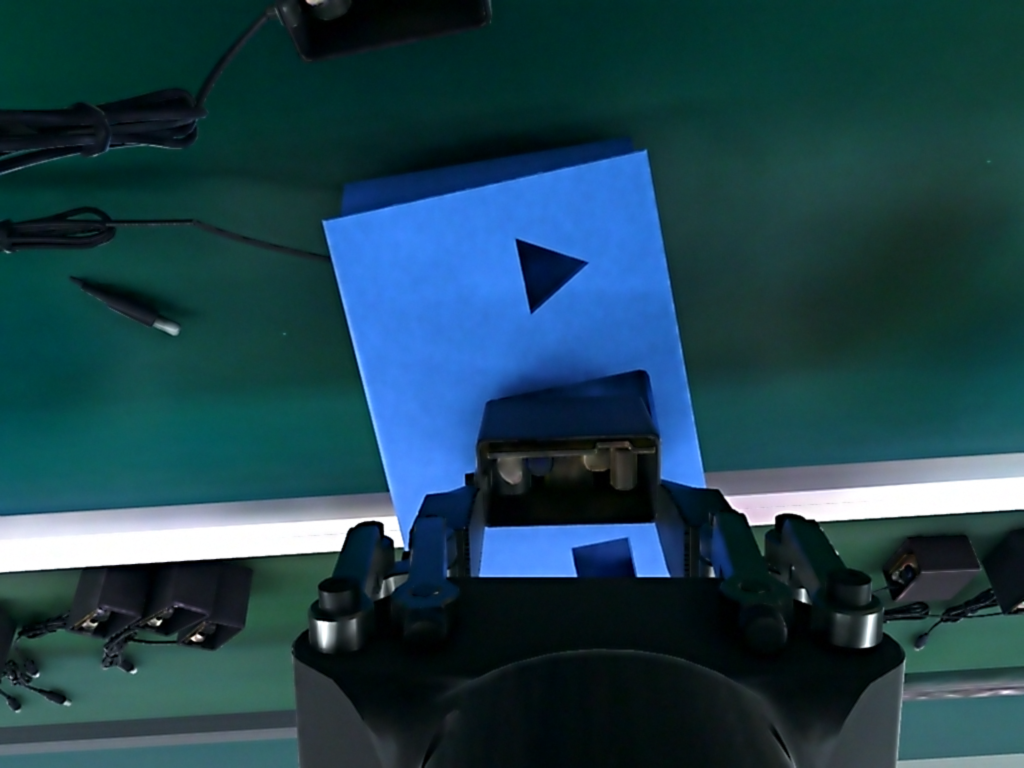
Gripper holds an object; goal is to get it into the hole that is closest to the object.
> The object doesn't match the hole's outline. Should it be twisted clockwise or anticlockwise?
anticlockwise
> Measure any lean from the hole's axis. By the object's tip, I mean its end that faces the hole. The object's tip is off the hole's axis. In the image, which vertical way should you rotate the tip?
Down
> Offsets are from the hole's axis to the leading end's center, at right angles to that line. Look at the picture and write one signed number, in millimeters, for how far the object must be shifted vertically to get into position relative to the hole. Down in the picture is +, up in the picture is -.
-2 mm
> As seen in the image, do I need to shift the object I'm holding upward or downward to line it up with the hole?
upward
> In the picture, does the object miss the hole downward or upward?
It misses downward in the picture.
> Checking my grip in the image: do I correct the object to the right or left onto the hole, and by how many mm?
Right, 4 mm
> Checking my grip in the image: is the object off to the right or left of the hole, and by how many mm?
Left, 4 mm
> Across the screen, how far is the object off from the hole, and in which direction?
4 mm to the left
